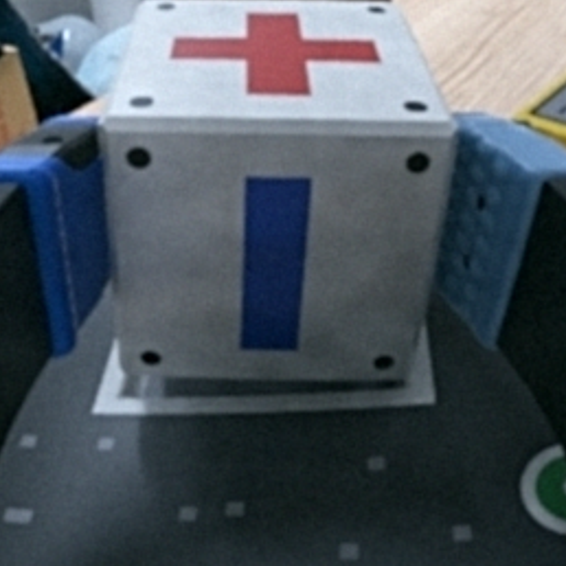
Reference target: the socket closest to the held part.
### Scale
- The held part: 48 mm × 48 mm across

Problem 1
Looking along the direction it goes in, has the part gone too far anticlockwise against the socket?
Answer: Yes
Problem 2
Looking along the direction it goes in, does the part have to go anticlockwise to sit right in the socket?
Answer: No
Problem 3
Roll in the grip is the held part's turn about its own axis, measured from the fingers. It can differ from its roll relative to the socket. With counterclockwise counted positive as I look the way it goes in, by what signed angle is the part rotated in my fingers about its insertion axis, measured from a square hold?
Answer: -2.8°
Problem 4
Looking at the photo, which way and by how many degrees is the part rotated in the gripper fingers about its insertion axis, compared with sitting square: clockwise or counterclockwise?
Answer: clockwise, 2.8°
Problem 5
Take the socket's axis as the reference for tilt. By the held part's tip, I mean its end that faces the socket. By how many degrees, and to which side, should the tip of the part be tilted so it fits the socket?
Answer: 8.7° to the right
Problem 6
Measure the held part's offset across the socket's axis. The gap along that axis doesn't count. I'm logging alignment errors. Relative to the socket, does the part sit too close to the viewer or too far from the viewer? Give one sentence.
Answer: It sits too close to the viewer.
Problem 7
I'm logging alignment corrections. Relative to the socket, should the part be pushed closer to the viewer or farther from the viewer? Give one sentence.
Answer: It should be pushed farther from the viewer.
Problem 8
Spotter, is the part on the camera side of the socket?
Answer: Yes
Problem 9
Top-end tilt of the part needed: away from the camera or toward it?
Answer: The top end needs tilting 2.3° away from the camera.
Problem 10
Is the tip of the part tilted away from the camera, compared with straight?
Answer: Yes
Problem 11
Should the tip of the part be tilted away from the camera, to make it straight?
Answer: No
